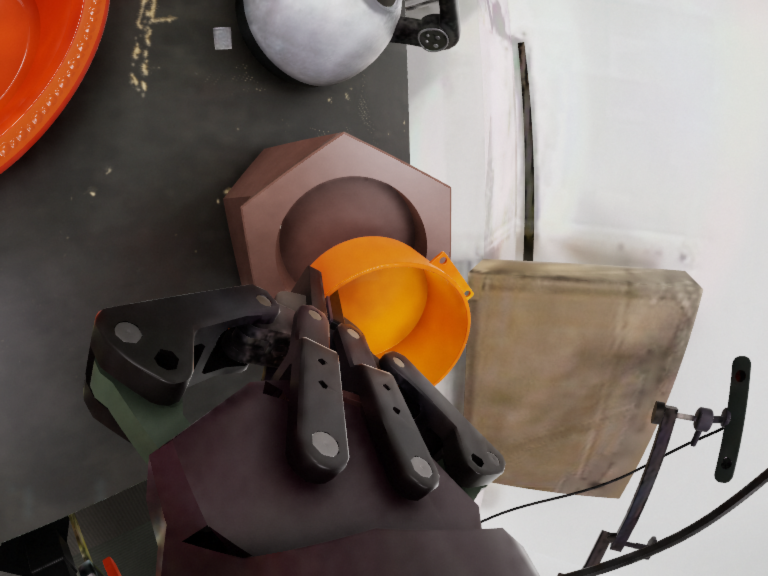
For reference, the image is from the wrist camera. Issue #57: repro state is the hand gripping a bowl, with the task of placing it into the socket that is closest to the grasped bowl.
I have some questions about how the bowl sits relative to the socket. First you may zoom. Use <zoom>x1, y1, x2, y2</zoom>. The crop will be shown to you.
<zoom>130, 130, 500, 500</zoom>
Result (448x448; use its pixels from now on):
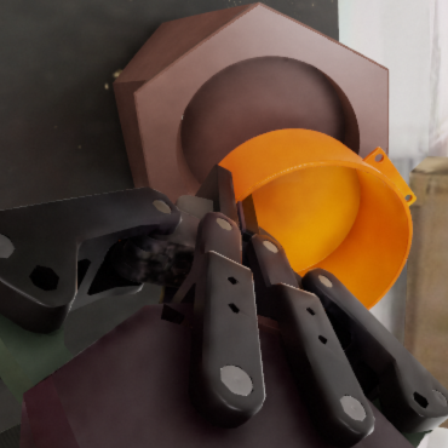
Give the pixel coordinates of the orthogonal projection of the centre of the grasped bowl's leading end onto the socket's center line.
(272, 159)
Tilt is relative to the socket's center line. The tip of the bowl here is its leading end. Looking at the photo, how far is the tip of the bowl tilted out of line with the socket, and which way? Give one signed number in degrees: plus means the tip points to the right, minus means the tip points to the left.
-6°
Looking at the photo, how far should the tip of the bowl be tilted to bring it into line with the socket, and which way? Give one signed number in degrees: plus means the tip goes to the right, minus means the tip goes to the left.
6°
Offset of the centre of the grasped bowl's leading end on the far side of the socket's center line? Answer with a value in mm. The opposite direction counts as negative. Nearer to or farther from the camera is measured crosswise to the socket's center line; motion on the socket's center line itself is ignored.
24.0
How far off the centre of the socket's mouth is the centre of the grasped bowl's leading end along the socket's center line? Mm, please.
13.6 mm
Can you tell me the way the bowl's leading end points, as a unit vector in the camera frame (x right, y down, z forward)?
[-0.31, -0.46, 0.83]
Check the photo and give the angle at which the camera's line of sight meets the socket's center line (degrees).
19°
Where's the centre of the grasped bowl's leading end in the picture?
(283, 208)
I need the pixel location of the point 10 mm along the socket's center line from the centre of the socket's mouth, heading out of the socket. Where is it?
(272, 156)
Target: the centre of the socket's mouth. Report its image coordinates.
(269, 149)
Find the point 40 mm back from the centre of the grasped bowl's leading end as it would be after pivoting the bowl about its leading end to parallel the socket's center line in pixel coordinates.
(297, 254)
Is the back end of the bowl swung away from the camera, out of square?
Yes
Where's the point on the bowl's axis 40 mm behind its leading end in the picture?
(310, 259)
